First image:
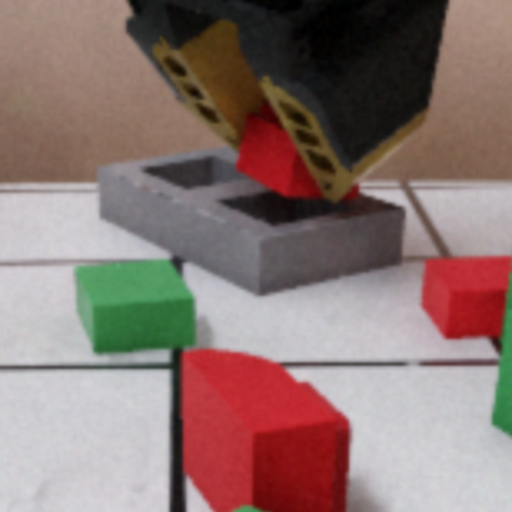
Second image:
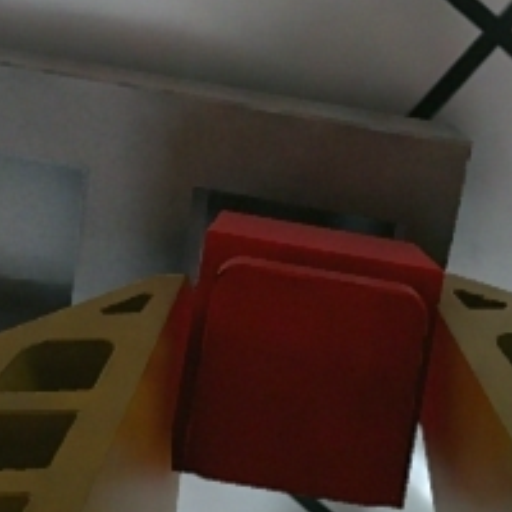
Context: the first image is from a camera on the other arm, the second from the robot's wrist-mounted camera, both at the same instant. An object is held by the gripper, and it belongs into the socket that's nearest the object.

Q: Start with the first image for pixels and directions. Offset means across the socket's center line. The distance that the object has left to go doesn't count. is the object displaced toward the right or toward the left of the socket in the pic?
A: toward the right
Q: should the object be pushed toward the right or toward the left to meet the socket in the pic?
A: toward the left
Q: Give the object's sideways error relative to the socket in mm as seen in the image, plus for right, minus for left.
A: +3.5 mm
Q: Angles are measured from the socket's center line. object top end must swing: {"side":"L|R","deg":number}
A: {"side":"L","deg":10}
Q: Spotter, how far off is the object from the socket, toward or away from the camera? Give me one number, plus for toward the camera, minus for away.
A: +2.3 mm
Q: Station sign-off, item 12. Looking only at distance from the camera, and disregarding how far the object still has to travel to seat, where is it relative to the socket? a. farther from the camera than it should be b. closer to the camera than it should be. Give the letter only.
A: b
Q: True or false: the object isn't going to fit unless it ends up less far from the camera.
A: False
